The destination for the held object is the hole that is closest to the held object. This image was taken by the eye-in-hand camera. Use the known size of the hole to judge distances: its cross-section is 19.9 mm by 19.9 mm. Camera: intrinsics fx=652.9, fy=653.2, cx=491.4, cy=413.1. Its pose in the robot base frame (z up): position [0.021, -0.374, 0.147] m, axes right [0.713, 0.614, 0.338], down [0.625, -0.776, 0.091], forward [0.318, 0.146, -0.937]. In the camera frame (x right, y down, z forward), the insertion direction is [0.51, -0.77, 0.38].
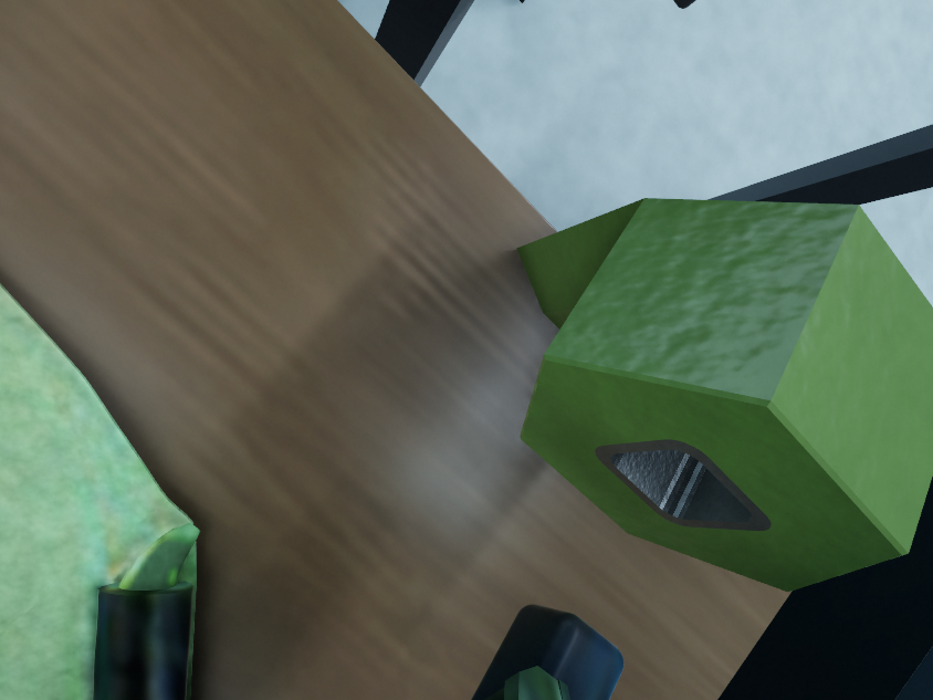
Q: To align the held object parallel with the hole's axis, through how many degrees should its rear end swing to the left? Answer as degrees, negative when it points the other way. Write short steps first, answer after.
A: Leading end at (576, 625)
10 mm back along its center line: (549, 680)
If it were straight, that would be at (548, 680)
The difference has a component of 0.6 px to the right
At about 6.36 px/mm, that's 0.6 / 6.36 = 0.1 mm
Its rear end leans asin(0.1 / 10) = 1° that way, so its leading end points to the left
Answer: 1
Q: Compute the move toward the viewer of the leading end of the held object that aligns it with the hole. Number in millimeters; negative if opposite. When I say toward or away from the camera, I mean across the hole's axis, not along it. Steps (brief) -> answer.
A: Leading end at (576, 625), hole at (678, 487)
Gap along the axis ≈ 26.9 mm
Pushed straight in, it lands at (643, 494)
Its miss has a component of 22.3 px away from the viewer
Scale that way ≈ 2.28 px/mm
Offset = 22.3 / 2.28 = 9.8 mm
Answer: 9.8
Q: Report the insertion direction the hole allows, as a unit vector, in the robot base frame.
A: [0.00, 0.97, -0.26]
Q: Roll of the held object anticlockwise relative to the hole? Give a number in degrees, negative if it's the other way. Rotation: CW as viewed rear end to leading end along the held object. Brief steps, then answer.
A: Across its leading end, its midline runs from (547, 602) to (604, 647)
Matched to the hole, that would run from (546, 602) to (604, 647)
So it's rolled about 1° clockwise
Answer: -1
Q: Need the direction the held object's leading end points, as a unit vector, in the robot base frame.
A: [0.00, 0.96, -0.27]
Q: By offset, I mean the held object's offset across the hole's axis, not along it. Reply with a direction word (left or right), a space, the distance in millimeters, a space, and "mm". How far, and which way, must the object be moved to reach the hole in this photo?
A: right 4.8 mm
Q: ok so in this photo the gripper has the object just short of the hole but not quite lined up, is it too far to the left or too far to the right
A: too far to the left
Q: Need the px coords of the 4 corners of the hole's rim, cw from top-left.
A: (602, 454), (686, 448), (761, 523), (671, 519)
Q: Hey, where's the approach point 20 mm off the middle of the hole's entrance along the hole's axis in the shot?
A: (627, 590)
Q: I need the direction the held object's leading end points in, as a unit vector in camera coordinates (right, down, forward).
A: [0.50, -0.77, 0.40]
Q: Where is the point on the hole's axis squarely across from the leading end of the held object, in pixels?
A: (608, 630)
